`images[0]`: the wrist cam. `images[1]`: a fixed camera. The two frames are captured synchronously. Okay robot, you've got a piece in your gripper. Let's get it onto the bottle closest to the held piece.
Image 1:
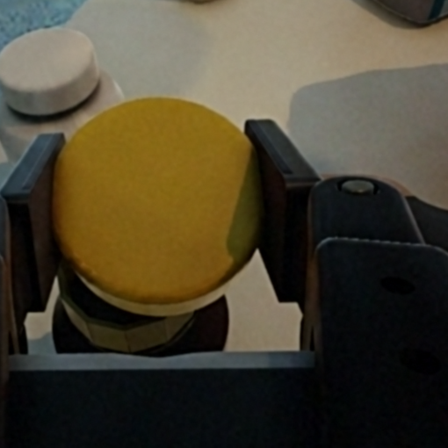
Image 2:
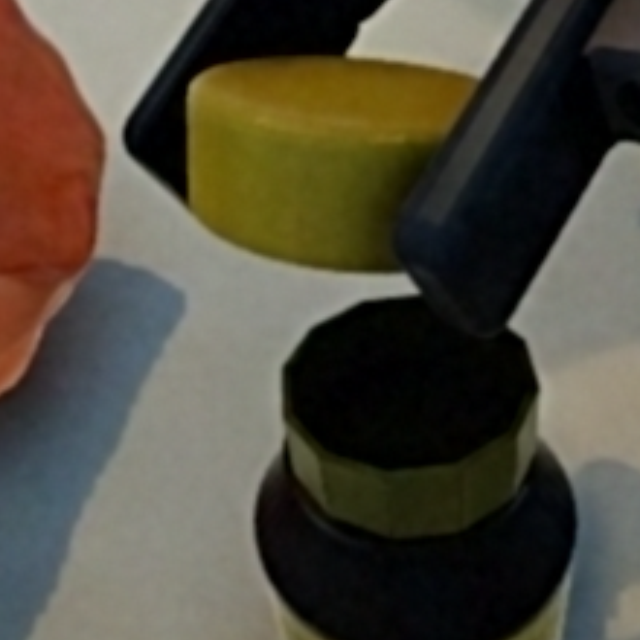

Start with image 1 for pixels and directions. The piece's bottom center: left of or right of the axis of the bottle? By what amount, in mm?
9.4 mm right
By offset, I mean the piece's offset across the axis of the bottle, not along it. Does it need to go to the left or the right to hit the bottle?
left
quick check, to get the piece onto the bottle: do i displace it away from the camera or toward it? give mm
away from the camera, 4.4 mm
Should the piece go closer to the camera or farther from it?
Farther
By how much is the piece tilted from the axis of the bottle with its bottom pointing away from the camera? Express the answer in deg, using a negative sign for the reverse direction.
18
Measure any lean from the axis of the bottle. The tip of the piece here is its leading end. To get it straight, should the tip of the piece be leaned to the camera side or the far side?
Lean it 18° to the camera side.
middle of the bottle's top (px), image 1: [125, 261]
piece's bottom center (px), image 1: [157, 217]
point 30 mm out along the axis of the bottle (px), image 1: [106, 185]
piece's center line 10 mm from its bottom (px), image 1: [156, 200]
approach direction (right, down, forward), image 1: [0.14, 0.66, 0.74]
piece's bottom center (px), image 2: [351, 214]
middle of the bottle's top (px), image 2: [405, 376]
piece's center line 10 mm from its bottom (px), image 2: [357, 138]
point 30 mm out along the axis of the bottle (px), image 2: [395, 194]
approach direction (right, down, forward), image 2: [0.11, 0.72, 0.68]
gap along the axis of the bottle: 21.6 mm
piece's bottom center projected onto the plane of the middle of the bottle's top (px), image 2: [364, 336]
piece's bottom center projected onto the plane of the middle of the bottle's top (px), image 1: [165, 269]
